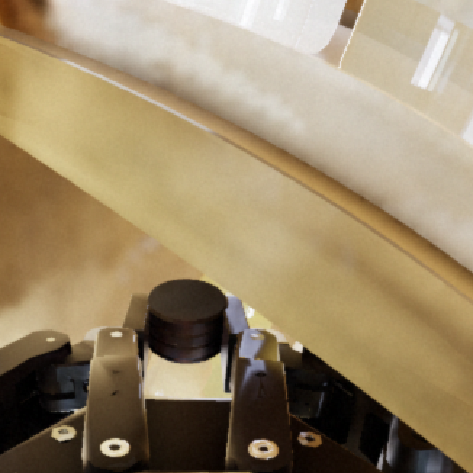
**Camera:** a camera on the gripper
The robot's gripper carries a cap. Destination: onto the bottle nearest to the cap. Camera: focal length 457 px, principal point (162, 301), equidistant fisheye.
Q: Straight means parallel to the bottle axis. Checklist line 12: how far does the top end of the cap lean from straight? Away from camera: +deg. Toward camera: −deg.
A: 9°
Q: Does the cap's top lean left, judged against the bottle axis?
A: yes
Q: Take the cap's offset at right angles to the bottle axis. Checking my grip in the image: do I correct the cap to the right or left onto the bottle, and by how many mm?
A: Right, 2.3 mm
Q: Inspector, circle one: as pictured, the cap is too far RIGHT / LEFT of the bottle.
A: Left
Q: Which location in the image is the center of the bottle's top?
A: (182, 362)
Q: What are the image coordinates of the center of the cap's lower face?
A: (185, 339)
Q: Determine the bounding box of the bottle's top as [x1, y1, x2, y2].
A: [152, 338, 211, 388]
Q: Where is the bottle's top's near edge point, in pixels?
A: (172, 385)
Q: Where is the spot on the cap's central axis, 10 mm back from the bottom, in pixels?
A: (186, 317)
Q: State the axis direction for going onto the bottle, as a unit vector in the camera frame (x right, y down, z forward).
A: [-0.22, 0.68, 0.70]
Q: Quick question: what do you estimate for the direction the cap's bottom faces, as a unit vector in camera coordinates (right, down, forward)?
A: [0.00, 0.84, 0.54]
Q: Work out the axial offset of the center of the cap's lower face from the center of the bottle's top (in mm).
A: 14.3
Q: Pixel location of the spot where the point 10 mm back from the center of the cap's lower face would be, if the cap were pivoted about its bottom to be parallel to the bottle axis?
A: (192, 321)
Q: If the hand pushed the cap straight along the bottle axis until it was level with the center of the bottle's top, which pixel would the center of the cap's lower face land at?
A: (176, 361)
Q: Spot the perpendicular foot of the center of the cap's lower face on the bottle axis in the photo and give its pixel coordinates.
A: (191, 340)
